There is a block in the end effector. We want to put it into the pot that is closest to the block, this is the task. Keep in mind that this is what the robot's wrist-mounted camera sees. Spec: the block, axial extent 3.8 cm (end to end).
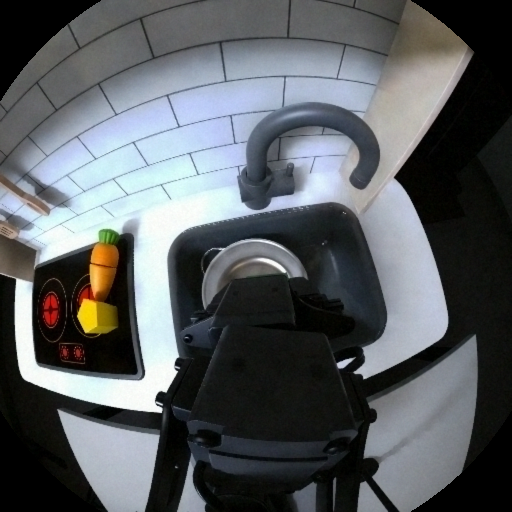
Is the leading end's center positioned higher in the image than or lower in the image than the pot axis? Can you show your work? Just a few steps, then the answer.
Leading end at (268, 288), pot at (255, 289)
Gap along the axis ≈ 36.4 mm
Pushed straight in, it lands at (267, 293)
Its miss has a component of 3.5 px down in the image
Scale that way ≈ 0.9 px/mm
Offset = 3.5 / 0.9 = 3.9 mm
So: lower
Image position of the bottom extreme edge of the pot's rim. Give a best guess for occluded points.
(255, 342)
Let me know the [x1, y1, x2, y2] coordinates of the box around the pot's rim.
[204, 240, 307, 342]
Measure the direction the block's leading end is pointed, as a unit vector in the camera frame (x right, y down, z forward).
[0.09, -0.07, 0.99]
